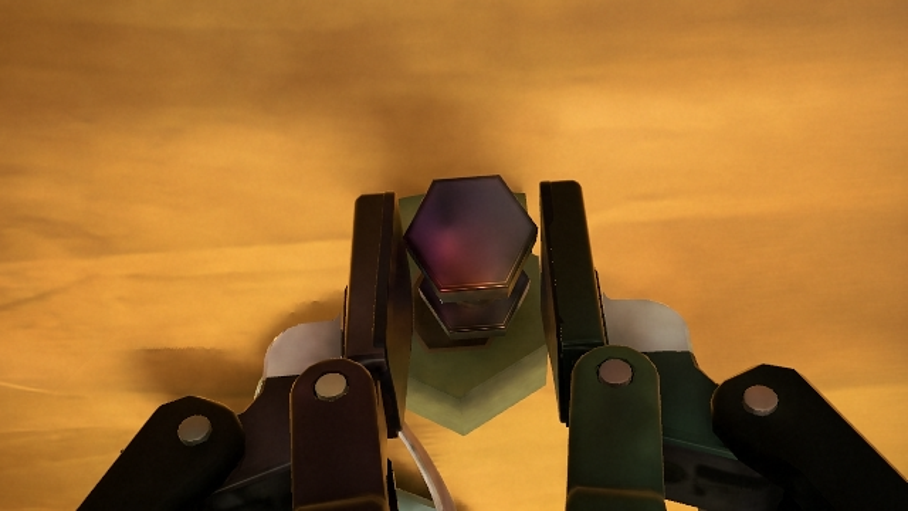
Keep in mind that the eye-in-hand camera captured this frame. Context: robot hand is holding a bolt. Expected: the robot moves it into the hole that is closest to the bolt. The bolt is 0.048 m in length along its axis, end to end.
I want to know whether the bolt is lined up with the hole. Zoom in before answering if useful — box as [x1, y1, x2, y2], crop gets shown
[330, 80, 710, 460]
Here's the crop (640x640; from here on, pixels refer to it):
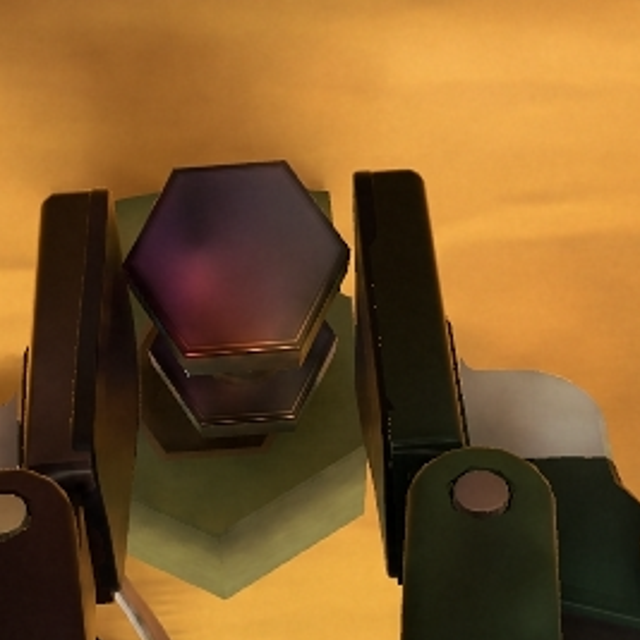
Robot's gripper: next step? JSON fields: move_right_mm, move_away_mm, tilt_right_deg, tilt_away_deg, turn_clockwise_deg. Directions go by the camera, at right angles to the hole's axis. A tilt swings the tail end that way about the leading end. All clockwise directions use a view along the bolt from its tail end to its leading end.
{"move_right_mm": -4.5, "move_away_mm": -0.4, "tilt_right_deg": 0, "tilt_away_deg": 18, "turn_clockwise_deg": 0}
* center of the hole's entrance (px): [209, 378]
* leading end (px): [243, 359]
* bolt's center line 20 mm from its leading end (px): [241, 322]
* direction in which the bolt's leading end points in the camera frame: [0.04, 0.25, 0.97]
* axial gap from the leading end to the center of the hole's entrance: 3.3 mm
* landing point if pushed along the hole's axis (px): [244, 372]
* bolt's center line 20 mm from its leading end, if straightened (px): [237, 273]
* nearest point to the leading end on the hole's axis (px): [208, 365]
